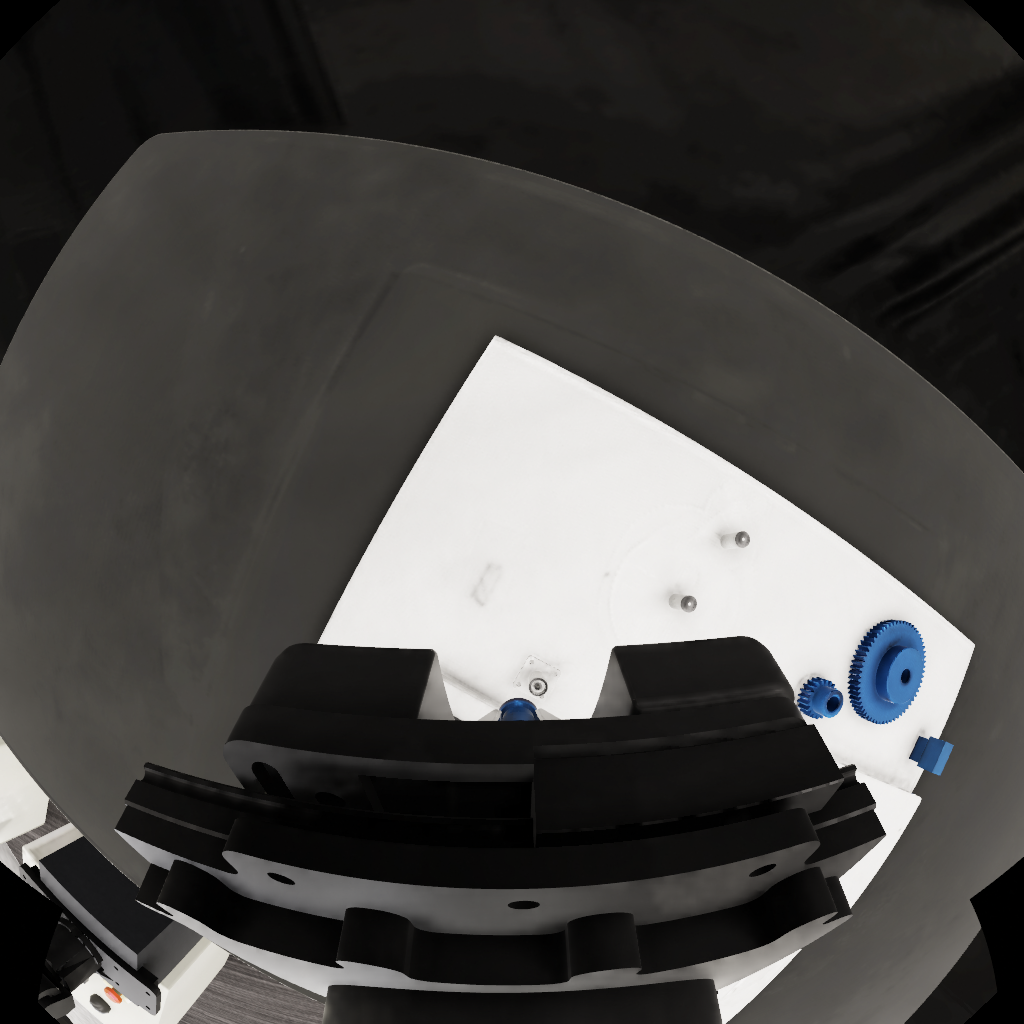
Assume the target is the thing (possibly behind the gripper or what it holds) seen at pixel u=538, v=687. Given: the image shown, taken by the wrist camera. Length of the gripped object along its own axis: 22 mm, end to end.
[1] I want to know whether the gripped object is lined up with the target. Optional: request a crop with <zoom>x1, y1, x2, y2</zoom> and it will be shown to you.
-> <zoom>470, 650, 570, 750</zoom>
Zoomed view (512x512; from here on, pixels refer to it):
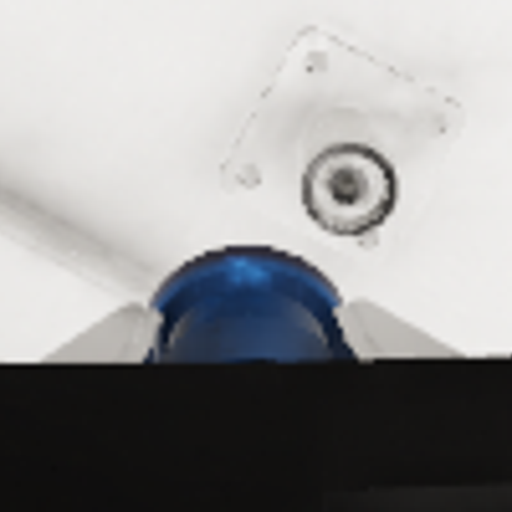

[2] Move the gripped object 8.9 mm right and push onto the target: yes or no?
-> No. Swing the gripped object's tail end 14° toward the top of the picture, pivoting on its leading end. Then make that move, and slide it straight on.

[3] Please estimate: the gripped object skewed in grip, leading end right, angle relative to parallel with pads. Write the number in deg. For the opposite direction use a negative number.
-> 0

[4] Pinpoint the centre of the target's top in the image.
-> (349, 191)

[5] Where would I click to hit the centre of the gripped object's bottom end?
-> (246, 327)

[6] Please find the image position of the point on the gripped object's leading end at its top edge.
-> (247, 240)

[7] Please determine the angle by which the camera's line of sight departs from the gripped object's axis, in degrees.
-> 32°

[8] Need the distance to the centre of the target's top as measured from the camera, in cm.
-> 21.0 cm

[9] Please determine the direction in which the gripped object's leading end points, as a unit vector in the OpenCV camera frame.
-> [0.00, -0.13, 0.99]

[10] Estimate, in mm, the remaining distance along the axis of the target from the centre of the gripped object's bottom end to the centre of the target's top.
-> Hard to tell when looking along the axis: roughly 31 to 53 mm. A side view would help.

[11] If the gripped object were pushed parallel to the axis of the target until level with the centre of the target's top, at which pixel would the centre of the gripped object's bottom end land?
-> (245, 197)
